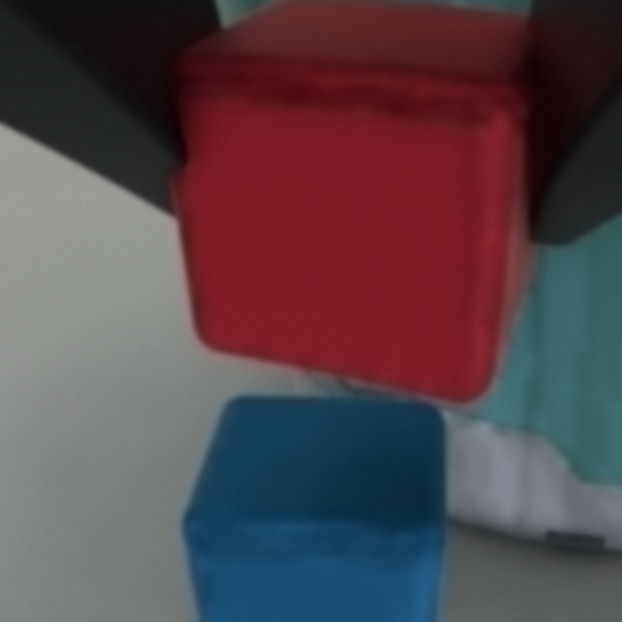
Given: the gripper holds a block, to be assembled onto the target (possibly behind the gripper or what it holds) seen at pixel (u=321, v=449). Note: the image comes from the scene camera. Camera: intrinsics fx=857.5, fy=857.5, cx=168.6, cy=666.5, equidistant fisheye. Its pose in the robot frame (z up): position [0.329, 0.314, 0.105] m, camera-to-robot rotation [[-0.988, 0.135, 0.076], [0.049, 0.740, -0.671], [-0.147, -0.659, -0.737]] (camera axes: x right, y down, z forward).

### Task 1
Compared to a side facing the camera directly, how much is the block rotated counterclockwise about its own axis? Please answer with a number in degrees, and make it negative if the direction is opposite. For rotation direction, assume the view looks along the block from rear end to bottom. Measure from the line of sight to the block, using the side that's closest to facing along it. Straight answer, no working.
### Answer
-16
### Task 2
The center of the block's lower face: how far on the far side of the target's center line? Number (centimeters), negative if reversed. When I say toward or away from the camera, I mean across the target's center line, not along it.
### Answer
-0.36
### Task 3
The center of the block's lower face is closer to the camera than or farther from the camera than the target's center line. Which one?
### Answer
Closer
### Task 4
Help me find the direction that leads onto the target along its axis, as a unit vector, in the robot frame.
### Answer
[0.00, 0.00, -1.00]
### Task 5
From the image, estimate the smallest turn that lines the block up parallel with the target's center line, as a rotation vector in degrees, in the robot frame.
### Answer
[7, 0, 0]
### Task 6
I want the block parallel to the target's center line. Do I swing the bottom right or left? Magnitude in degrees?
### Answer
Right, 1°
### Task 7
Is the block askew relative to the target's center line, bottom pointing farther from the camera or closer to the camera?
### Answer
Farther
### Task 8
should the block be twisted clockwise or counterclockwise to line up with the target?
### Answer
counterclockwise
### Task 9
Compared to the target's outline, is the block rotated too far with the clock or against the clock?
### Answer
with
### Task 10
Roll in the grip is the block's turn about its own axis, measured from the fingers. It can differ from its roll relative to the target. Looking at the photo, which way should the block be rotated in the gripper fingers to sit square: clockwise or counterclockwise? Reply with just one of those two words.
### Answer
counterclockwise
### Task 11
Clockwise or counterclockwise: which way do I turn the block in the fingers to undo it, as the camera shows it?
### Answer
counterclockwise
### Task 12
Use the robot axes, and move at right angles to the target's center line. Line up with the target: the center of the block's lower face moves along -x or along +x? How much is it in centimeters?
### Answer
+x, 0.49 cm
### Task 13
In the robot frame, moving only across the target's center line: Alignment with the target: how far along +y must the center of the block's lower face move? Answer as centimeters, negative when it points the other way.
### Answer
-0.46
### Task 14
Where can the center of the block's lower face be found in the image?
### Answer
(376, 308)
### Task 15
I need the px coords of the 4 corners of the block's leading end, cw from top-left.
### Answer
(299, 228), (532, 271), (479, 424), (191, 360)
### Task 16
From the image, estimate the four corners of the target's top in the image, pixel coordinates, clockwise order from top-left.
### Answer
(226, 387), (442, 395), (442, 532), (178, 516)
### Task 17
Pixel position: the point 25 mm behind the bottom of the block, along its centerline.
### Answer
(373, 38)
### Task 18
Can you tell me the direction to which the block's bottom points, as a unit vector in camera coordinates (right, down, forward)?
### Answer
[0.14, 0.56, 0.81]
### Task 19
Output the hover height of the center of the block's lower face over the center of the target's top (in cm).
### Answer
1.80 cm
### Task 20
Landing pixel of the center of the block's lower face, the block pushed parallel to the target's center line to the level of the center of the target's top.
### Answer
(377, 469)
